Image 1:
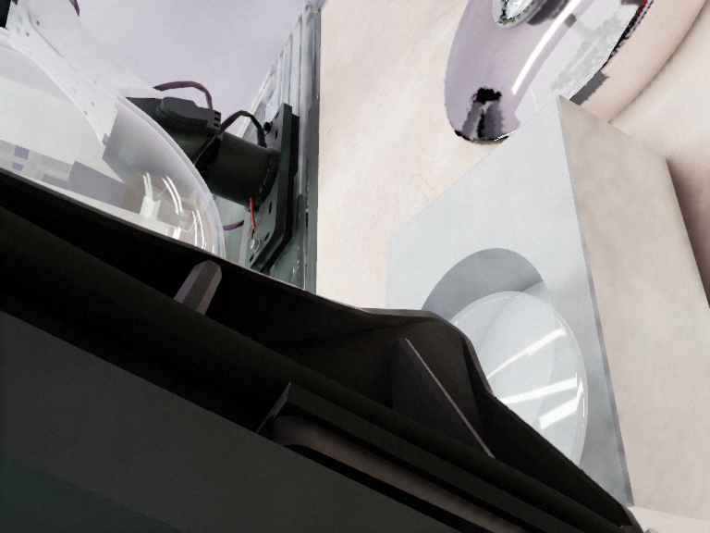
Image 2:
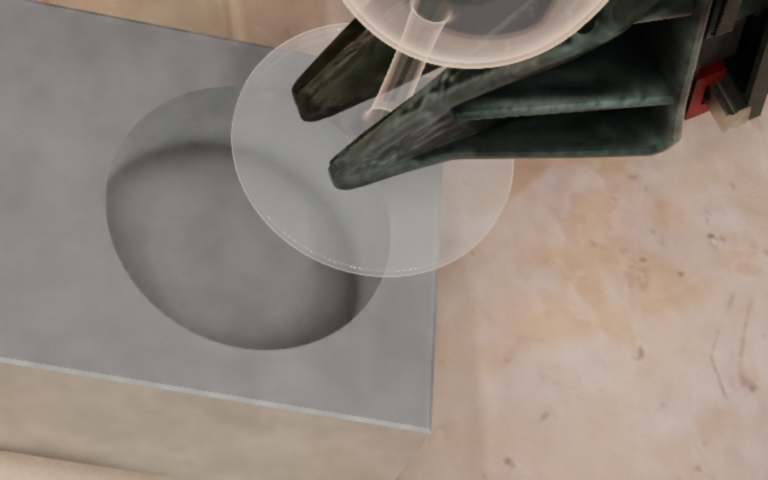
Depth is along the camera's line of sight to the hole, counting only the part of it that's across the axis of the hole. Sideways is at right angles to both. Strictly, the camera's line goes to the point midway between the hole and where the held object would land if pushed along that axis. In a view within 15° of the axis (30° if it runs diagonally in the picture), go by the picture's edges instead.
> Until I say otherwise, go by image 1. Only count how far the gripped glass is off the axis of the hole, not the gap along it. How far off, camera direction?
26.5 mm too close to the camera.
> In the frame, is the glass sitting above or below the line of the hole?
Below
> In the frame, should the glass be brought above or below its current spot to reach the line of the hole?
Above
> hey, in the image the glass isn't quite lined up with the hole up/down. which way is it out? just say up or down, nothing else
down
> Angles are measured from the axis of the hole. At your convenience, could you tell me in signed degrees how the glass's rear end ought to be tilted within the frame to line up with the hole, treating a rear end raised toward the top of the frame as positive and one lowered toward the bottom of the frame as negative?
-4.5°
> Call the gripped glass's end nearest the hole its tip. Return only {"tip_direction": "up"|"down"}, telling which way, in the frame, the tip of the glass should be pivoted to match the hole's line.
{"tip_direction": "up"}
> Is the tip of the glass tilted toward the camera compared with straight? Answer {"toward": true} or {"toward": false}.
{"toward": true}
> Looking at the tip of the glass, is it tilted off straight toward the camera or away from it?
Toward
